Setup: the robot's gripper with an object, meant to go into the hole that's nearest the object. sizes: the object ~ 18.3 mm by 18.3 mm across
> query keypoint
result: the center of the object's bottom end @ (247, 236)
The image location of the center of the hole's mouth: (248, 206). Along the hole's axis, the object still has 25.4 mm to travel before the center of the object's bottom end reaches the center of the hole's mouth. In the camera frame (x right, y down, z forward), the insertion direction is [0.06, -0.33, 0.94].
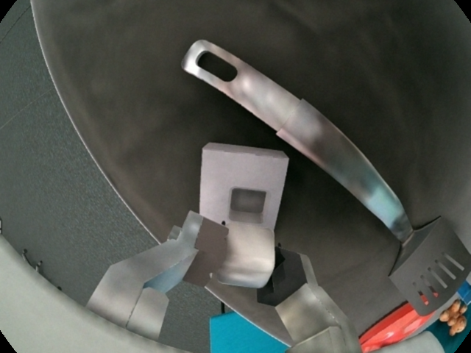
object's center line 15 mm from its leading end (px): (243, 270)
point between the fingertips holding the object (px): (244, 247)
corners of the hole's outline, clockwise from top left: (231, 187), (270, 191), (263, 224), (227, 220)
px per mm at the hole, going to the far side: 1.8
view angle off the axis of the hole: 28 deg
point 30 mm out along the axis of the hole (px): (248, 244)
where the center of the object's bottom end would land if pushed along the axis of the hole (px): (247, 206)
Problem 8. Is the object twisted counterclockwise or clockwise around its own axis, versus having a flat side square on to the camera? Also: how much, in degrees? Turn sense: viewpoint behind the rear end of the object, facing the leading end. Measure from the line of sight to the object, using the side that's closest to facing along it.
clockwise, 3 deg
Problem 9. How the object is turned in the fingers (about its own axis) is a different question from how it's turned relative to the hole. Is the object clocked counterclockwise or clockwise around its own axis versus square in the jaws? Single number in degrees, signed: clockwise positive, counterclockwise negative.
-21
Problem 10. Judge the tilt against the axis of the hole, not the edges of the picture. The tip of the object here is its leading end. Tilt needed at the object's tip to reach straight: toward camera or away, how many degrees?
Away, 15°
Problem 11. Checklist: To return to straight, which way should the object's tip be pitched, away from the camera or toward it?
The tip should be pitched 15° away from the camera.
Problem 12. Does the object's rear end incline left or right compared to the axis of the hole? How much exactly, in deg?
left, 4 deg
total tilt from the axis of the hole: 15 deg
